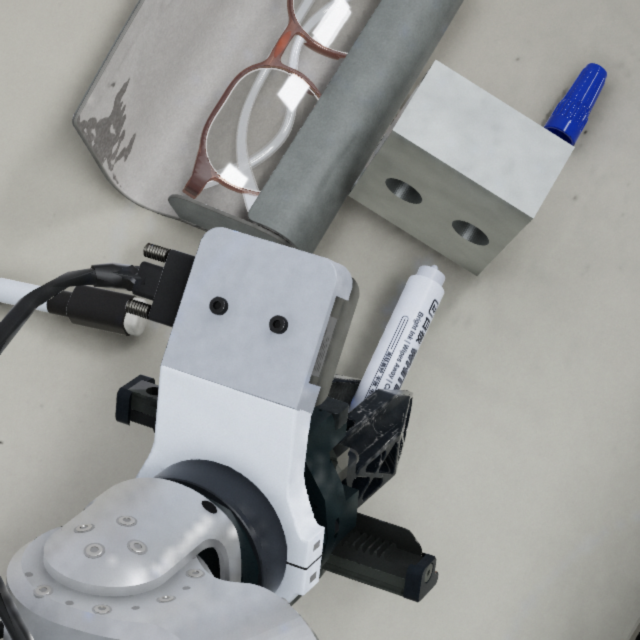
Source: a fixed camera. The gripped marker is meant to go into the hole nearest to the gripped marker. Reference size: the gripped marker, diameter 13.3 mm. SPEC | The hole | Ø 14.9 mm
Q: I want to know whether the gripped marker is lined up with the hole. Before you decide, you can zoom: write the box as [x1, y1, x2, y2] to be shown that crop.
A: [330, 160, 600, 430]
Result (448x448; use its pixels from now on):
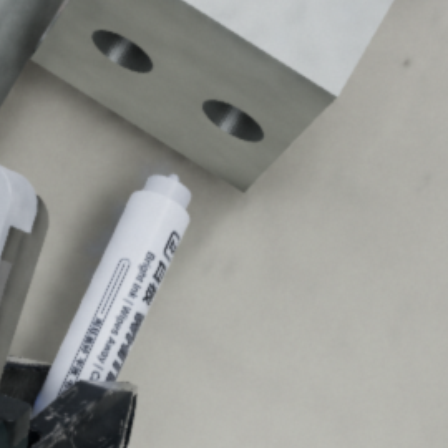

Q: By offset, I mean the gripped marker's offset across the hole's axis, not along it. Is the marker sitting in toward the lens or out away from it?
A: in

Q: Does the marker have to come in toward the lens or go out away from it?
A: out

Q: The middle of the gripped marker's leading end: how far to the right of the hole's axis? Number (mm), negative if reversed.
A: -5

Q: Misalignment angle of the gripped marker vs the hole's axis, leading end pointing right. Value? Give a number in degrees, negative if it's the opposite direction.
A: -5.4

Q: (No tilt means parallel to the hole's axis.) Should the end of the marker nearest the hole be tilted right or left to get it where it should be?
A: right

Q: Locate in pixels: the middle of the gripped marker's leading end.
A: [175, 175]

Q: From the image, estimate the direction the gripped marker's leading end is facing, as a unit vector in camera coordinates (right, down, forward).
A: [0.40, -0.84, 0.36]

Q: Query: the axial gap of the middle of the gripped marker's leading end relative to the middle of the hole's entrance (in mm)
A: 20 mm

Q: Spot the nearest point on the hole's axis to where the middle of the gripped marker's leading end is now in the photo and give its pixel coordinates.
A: [189, 195]

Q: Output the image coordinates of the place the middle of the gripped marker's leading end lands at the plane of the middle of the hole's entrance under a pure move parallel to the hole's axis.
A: [220, 100]

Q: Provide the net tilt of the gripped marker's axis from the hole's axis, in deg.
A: 5.7°
